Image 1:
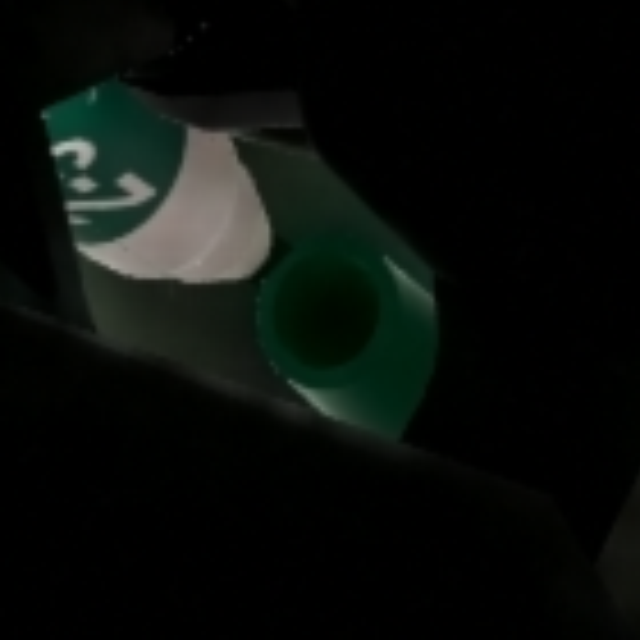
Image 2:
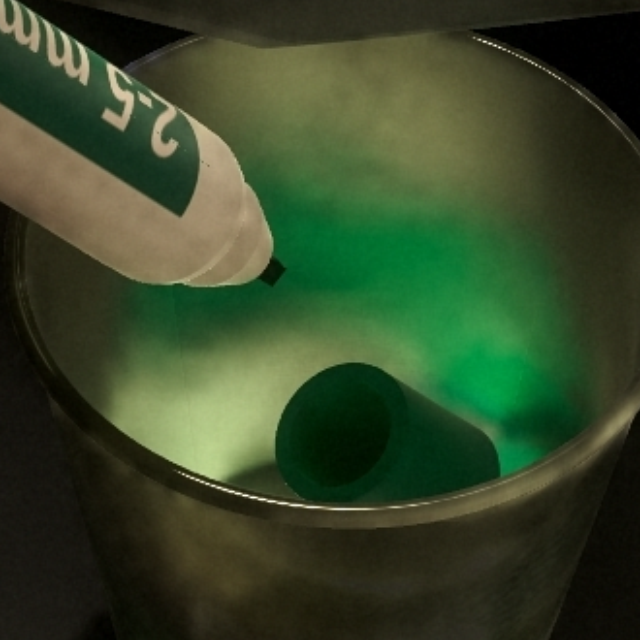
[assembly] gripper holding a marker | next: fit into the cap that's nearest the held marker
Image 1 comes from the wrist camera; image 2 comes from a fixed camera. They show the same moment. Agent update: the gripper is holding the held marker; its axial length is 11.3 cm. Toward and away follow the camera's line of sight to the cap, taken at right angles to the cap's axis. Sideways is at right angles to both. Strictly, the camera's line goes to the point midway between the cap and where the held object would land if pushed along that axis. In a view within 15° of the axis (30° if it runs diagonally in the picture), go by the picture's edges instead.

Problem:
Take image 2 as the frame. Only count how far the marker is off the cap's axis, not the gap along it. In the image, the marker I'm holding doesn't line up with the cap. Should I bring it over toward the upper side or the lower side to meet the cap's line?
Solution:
lower

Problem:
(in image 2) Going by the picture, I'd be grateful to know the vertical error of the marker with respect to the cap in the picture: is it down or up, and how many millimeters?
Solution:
Up, 10 mm

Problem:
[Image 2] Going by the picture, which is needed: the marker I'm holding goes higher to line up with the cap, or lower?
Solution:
lower

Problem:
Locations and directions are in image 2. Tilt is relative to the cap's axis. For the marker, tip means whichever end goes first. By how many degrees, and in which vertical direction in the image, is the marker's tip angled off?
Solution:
2.4° up

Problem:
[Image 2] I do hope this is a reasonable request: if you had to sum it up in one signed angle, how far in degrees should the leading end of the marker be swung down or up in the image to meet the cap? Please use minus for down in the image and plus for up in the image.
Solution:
-2.4°

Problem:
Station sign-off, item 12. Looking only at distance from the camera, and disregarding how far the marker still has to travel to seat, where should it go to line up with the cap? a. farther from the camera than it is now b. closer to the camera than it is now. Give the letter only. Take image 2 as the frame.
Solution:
a

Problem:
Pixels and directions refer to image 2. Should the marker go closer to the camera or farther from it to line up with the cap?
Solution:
Farther

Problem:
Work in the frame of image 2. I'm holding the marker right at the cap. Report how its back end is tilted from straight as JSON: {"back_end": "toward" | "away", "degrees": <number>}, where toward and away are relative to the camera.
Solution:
{"back_end": "toward", "degrees": 2.6}

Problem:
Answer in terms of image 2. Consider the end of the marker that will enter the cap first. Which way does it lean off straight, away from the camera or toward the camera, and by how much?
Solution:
Away from the camera, 2.6°
